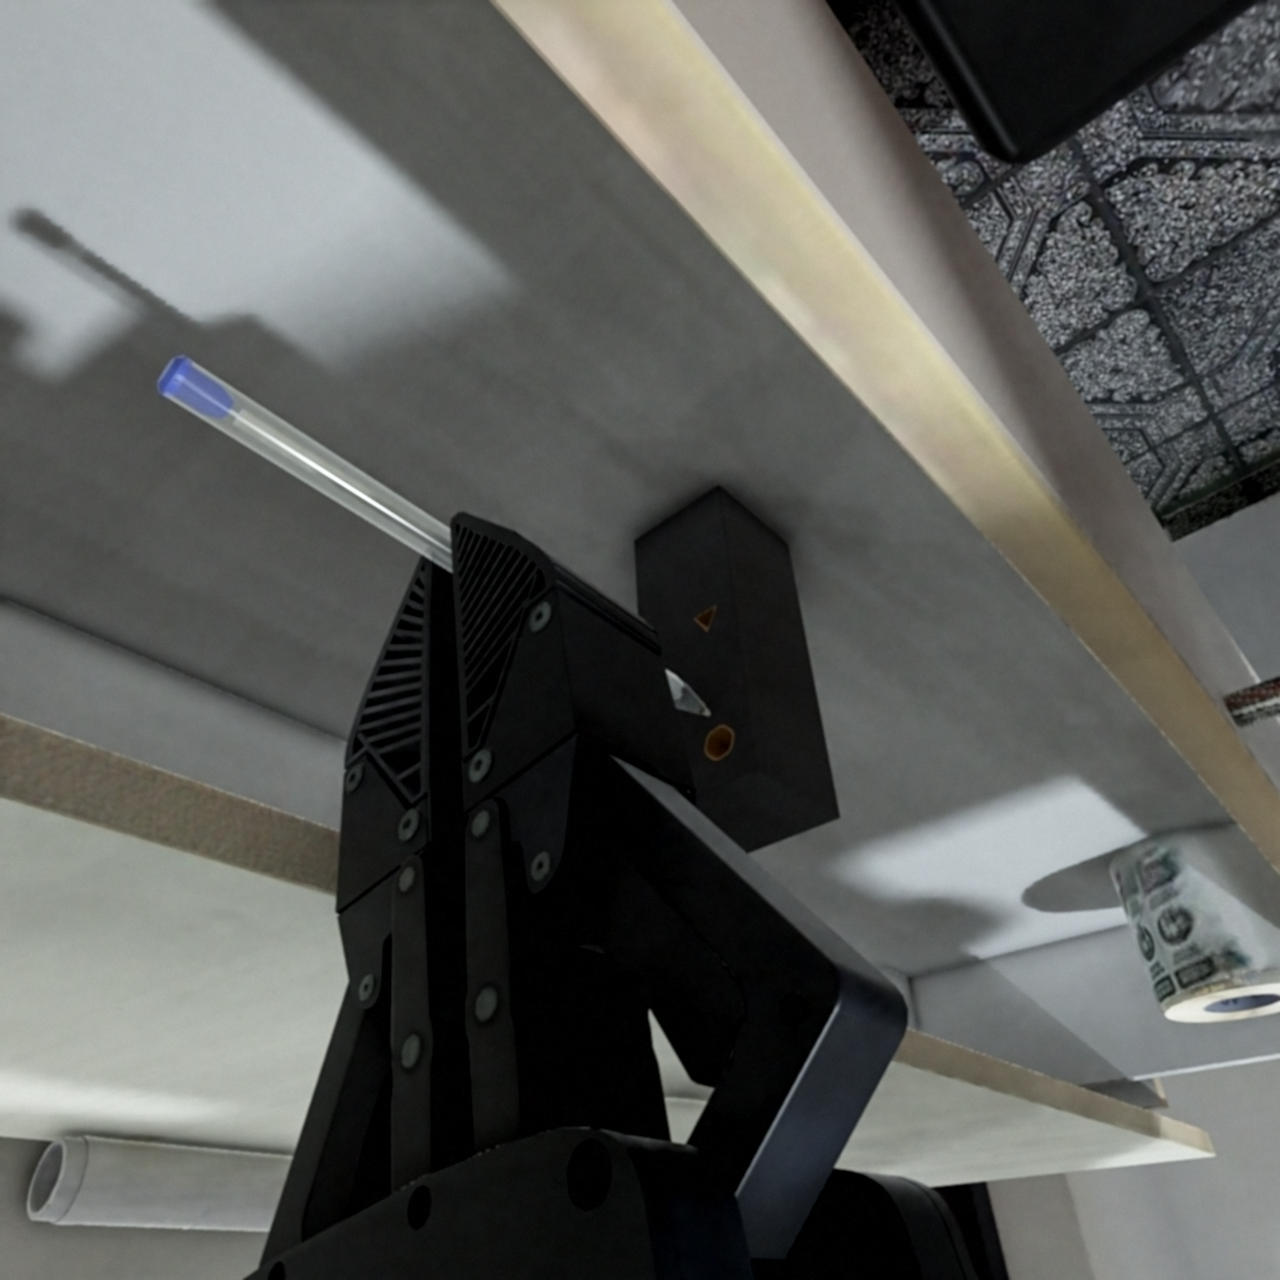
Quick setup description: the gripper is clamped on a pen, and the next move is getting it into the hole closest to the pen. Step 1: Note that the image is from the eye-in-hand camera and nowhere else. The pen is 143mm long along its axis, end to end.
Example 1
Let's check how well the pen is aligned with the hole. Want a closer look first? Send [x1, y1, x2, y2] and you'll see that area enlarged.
[660, 640, 830, 810]
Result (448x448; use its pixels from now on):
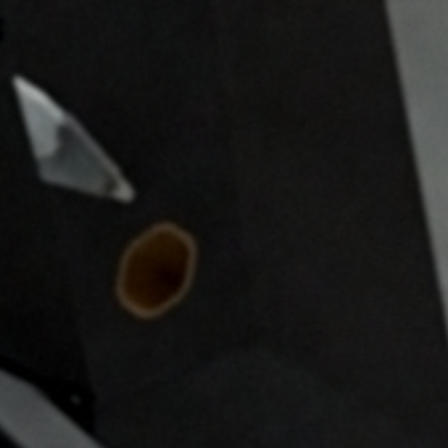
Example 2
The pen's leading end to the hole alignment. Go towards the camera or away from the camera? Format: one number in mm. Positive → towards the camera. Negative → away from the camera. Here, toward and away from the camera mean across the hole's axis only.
-6
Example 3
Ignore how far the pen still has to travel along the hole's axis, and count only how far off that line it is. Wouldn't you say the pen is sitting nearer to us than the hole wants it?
Yes
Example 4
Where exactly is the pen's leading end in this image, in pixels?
(129,195)
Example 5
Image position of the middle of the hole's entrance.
(155,270)
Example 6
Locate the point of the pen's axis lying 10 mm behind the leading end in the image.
(63,153)
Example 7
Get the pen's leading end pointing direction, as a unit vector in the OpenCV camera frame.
[0.68, 0.45, 0.59]
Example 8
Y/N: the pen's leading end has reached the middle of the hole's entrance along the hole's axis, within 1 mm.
no
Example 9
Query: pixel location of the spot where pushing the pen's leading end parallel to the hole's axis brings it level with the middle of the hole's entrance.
(215,247)
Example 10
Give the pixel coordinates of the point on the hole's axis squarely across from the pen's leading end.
(68,219)
